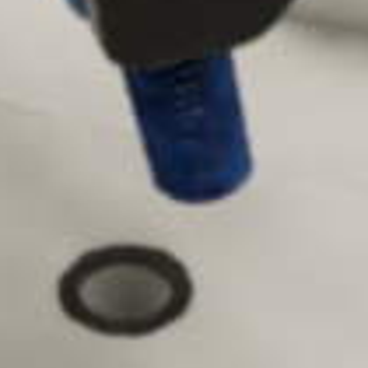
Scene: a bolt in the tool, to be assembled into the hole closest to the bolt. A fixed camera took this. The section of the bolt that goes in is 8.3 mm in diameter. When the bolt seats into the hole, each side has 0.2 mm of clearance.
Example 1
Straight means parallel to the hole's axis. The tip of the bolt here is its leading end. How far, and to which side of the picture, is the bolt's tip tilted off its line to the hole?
13° to the right
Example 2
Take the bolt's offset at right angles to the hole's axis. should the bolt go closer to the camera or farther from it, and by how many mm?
closer to the camera, 2.2 mm
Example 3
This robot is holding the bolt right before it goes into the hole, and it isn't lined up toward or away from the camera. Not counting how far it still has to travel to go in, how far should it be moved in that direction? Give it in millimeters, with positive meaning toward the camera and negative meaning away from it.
+2.2 mm
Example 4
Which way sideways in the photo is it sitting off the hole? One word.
right
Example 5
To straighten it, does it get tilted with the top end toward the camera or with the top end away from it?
Top away
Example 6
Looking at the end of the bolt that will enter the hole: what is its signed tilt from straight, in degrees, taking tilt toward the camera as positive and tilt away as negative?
-6°
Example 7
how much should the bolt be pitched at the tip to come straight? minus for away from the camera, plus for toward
+6°
